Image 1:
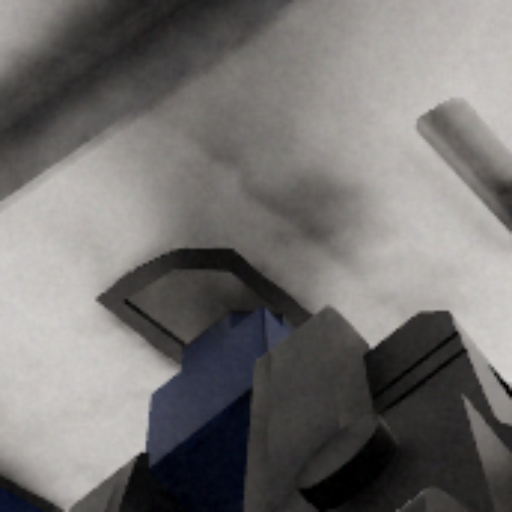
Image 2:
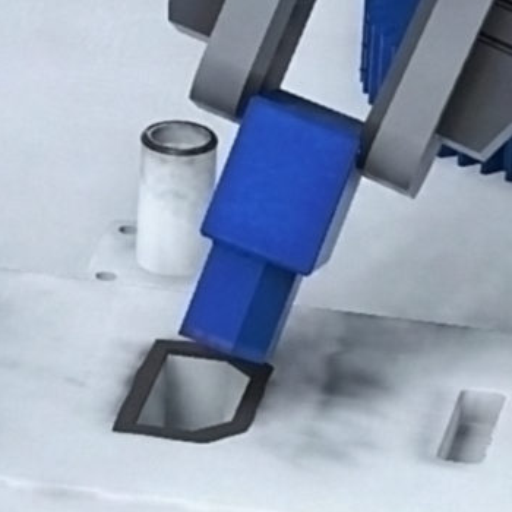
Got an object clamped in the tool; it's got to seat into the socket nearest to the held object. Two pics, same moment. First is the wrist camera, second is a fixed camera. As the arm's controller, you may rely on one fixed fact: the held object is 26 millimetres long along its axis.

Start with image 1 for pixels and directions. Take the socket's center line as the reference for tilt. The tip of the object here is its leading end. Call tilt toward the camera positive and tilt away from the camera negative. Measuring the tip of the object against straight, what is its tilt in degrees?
-26°
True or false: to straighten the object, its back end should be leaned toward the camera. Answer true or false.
false
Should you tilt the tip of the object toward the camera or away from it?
toward
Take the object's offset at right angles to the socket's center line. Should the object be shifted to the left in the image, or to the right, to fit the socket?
It should be shifted to the left.
